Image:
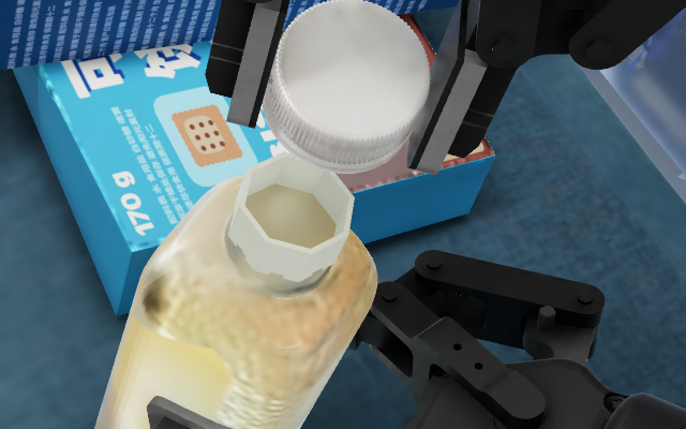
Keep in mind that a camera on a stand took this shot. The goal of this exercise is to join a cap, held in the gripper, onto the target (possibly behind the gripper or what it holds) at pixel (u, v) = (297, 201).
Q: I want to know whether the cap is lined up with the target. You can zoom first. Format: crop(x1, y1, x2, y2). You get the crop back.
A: crop(160, 0, 510, 350)
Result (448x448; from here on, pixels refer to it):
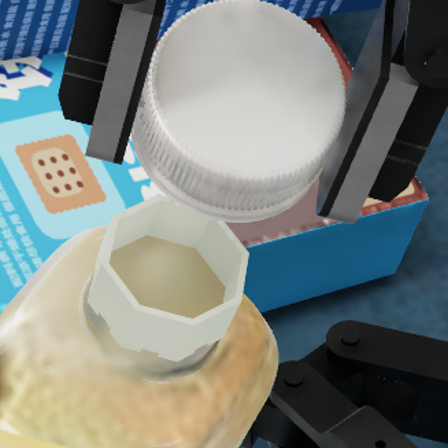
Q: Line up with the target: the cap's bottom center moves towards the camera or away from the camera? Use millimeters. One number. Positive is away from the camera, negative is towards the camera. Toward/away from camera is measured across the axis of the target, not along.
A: -0.2
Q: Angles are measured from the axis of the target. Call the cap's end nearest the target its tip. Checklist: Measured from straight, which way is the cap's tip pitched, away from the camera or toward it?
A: The tip is pitched 14° away from the camera.
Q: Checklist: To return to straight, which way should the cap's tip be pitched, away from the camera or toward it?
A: The tip should be pitched 14° toward the camera.
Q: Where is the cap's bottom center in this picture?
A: (230, 128)
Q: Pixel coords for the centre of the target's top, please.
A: (175, 258)
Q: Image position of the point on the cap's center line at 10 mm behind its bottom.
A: (240, 105)
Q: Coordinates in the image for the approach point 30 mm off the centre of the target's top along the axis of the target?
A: (212, 171)
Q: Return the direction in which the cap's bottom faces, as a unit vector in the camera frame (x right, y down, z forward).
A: [-0.19, 0.34, 0.92]
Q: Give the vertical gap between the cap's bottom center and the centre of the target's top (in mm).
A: 43.2
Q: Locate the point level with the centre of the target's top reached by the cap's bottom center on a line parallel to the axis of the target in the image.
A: (175, 257)
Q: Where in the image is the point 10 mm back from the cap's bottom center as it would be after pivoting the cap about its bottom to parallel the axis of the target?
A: (244, 94)
